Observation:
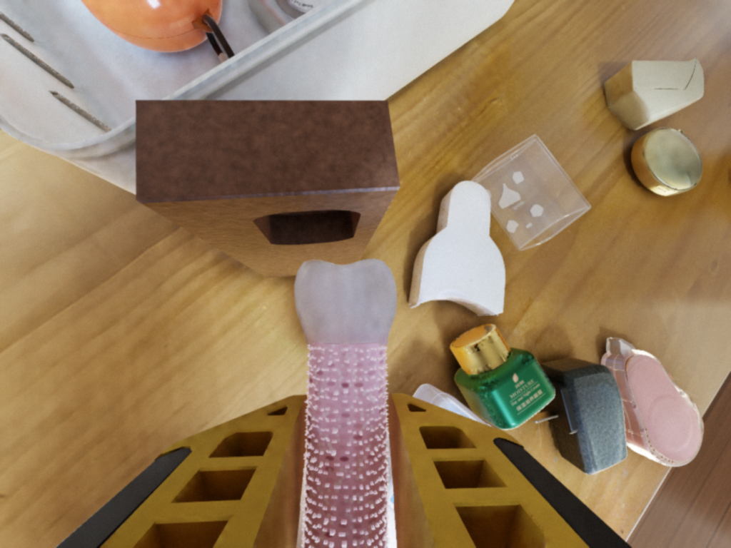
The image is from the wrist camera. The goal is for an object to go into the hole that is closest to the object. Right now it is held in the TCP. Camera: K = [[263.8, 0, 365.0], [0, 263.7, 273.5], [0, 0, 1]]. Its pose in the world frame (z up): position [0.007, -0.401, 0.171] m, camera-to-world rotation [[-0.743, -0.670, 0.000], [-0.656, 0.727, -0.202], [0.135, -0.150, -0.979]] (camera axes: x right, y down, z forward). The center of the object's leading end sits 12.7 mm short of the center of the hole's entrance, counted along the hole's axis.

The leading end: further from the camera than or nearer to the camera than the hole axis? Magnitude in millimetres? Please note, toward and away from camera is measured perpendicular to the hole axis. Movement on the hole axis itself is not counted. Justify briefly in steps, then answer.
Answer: Leading end at (350, 266), hole at (311, 230)
Gap along the axis ≈ 12.7 mm
Pushed straight in, it lands at (346, 228)
Its miss has a component of 1.4 px further from the camera
Scale that way ≈ 0.97 px/mm
Offset = 1.4 / 0.97 = 1.4 mm
Answer: 1.4 mm further
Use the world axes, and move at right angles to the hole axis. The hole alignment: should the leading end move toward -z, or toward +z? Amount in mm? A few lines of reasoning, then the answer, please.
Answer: Move to the right ≈ -11.2 mm, along [-0.66, -0.75, 0.03]
Move further from the camera ≈ -1.5 mm, along [-0.02, -0.02, -1.00]
z: -11.2 × 0.03 + -1.5 × -1.0 = 1.2 mm
Answer: 1.2 mm +z
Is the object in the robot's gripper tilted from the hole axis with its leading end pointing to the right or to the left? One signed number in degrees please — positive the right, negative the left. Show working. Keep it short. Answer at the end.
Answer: Leading end at (350, 266)
50 mm back along its center line: (349, 433)
If it were straight, that would be at (369, 432)
The difference has a component of 20.4 px to the left
At about 3.39 px/mm, that's 20.4 / 3.39 = 6.0 mm
Its back end leans asin(6.0 / 50) = 7° that way, so its leading end points to the right
Answer: 7
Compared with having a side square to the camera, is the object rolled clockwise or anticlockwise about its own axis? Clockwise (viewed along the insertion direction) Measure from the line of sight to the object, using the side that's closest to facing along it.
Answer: Anticlockwise
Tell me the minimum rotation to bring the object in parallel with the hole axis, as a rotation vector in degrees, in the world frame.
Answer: [1, 1, 7]
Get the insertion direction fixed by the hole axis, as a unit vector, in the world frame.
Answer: [0.75, -0.66, 0.00]
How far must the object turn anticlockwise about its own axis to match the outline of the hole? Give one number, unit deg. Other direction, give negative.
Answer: -13
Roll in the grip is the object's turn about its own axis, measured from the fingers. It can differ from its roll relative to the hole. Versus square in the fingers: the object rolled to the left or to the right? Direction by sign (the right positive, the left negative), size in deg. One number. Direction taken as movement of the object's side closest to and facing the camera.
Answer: -8
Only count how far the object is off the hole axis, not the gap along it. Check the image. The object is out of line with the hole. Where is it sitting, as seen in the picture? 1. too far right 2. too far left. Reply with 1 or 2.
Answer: 1
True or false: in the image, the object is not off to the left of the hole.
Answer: True
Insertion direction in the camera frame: [-0.12, -0.98, 0.13]
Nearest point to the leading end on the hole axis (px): (314, 269)
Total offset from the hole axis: 11.3 mm
